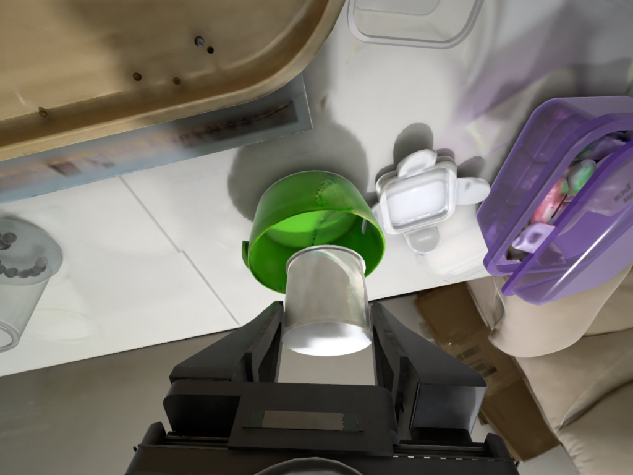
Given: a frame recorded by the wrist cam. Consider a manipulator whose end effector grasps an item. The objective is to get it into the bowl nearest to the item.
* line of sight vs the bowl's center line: 52 deg

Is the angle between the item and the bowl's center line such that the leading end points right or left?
right

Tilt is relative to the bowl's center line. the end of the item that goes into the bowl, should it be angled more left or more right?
left
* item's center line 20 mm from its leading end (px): (326, 297)

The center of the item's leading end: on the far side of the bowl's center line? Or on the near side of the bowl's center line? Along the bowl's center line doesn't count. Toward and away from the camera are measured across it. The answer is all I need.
near side

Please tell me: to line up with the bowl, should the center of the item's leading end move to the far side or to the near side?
far side
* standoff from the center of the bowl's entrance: 25.4 mm
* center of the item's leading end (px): (325, 268)
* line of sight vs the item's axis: 57 deg

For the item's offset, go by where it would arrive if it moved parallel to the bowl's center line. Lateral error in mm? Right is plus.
3.9 mm
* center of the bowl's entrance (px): (318, 259)
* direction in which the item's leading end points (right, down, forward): [0.00, -0.79, 0.62]

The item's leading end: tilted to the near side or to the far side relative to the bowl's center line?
near side
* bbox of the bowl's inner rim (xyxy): [250, 210, 383, 295]
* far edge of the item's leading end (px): (328, 287)
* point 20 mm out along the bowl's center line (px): (321, 282)
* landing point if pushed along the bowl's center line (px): (319, 237)
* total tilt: 8 deg
